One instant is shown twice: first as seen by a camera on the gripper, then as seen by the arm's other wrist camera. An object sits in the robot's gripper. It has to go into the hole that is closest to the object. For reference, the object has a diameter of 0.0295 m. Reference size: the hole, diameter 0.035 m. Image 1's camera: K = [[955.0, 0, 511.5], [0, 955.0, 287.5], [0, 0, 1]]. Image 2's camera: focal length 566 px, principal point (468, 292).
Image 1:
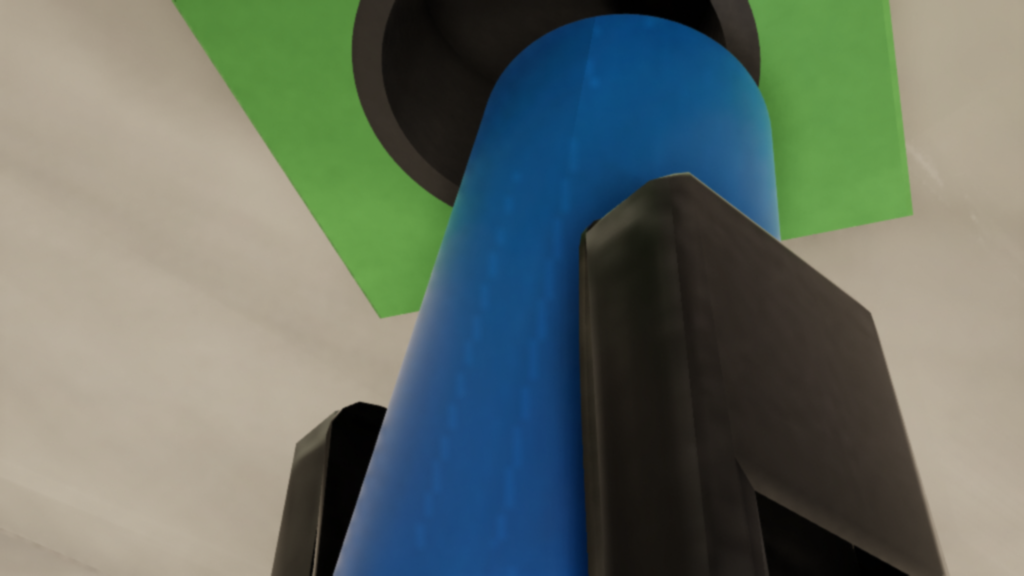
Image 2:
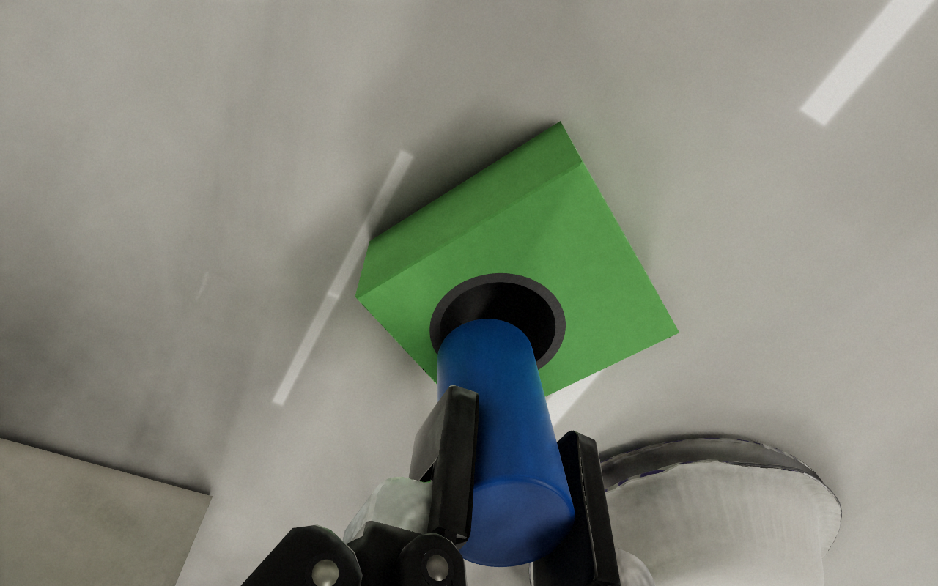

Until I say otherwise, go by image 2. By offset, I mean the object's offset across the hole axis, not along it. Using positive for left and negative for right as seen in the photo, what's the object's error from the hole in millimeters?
+4.5 mm

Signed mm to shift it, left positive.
-4.5 mm

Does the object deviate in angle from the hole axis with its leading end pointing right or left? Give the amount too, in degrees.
left, 2.1 degrees

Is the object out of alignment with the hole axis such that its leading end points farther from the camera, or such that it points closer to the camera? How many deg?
farther, 3.3 degrees

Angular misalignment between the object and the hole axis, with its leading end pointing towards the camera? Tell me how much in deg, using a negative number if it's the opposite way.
-3.3

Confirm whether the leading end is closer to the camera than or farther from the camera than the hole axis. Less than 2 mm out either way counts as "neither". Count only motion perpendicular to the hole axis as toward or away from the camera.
farther

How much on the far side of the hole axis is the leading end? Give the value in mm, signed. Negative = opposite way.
8.5
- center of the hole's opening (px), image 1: (552, 82)
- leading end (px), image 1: (624, 142)
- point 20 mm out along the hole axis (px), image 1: (535, 209)
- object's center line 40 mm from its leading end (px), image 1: (587, 445)
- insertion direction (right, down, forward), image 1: [0.10, -0.70, 0.70]
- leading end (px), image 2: (485, 357)
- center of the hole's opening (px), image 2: (497, 331)
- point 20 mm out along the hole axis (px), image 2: (502, 375)
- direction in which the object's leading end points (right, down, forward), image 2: [-0.05, -0.50, 0.87]
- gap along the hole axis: 1.7 mm
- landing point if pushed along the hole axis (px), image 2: (484, 354)
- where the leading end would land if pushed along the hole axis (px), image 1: (624, 132)

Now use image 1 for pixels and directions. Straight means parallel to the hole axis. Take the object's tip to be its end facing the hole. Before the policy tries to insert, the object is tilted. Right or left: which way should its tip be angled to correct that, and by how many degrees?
Left, 3.0 degrees

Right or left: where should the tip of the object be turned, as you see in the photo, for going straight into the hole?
left
